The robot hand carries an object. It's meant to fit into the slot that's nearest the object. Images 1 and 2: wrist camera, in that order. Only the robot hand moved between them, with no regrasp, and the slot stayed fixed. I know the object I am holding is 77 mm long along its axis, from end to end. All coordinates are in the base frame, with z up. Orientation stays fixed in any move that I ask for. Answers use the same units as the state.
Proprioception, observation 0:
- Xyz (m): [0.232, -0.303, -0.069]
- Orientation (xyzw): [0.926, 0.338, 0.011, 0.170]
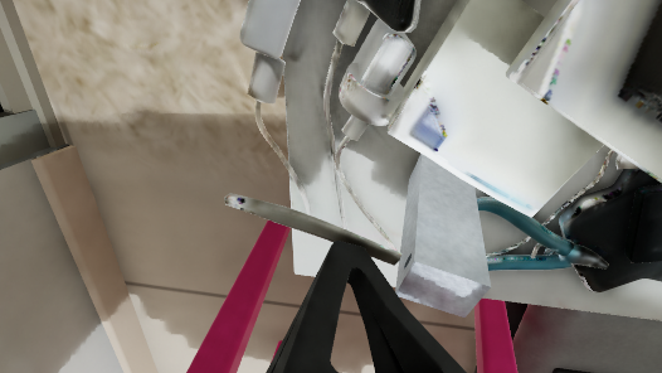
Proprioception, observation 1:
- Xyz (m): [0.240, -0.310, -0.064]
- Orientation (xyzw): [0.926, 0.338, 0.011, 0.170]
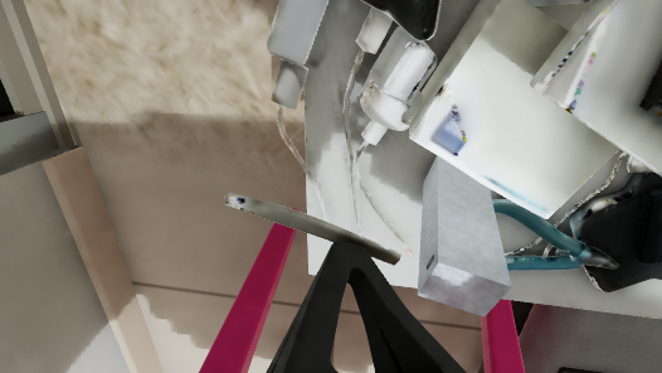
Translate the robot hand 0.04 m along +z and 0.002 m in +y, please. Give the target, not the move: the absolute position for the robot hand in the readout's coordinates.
[0.240, -0.308, -0.024]
